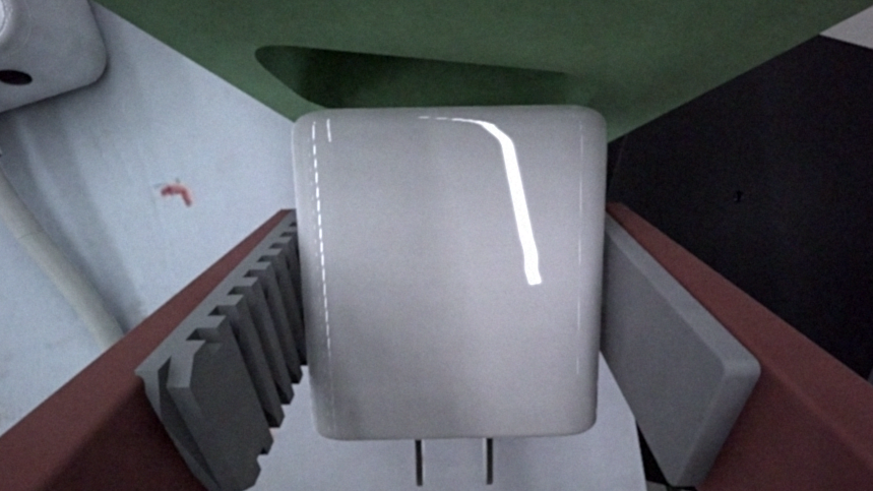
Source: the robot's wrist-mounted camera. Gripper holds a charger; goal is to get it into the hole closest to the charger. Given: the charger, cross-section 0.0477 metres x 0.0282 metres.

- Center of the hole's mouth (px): [429, 96]
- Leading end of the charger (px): [448, 128]
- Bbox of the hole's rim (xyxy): [256, 45, 594, 128]
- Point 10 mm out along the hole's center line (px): [424, 156]
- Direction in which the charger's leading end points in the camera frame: [-0.02, -0.99, -0.14]
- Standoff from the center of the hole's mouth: 5 mm
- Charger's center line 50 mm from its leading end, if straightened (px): [423, 404]
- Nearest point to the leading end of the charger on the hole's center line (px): [426, 129]
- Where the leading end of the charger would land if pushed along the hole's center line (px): [451, 93]

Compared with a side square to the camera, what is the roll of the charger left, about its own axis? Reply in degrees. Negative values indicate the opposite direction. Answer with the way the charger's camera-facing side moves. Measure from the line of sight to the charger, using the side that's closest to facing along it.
-1

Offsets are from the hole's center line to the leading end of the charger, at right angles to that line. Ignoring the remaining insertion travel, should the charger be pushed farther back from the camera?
Yes.

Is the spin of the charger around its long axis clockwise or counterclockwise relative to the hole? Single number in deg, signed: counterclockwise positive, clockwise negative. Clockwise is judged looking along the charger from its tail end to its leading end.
-1

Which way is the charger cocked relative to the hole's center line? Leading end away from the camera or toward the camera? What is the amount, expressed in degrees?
Away, 2°

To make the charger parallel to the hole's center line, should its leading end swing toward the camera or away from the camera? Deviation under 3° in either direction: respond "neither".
neither
